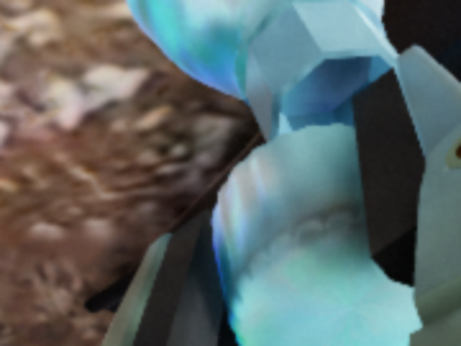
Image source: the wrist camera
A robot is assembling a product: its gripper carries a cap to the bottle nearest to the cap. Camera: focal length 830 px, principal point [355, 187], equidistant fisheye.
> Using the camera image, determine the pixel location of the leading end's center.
[319, 214]
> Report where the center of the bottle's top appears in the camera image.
[343, 114]
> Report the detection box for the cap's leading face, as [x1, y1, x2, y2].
[211, 121, 424, 293]
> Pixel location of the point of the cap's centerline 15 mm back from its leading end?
[341, 284]
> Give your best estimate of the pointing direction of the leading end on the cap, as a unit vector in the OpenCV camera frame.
[-0.23, -0.59, 0.77]
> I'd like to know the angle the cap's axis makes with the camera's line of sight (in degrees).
40°
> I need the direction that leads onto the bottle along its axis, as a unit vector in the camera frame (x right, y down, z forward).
[-0.34, -0.63, 0.70]
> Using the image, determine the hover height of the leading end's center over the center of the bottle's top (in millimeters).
18.5 mm
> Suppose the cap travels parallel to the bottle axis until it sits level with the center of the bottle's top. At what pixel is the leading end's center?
[284, 139]
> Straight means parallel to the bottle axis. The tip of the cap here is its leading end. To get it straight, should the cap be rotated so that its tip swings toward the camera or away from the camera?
Toward the camera
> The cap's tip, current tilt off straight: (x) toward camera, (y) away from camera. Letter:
y
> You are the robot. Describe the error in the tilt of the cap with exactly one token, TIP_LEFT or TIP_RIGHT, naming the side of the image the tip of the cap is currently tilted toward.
TIP_RIGHT
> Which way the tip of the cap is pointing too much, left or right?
It points too much to the right.
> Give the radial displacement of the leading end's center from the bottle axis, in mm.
10.5 mm
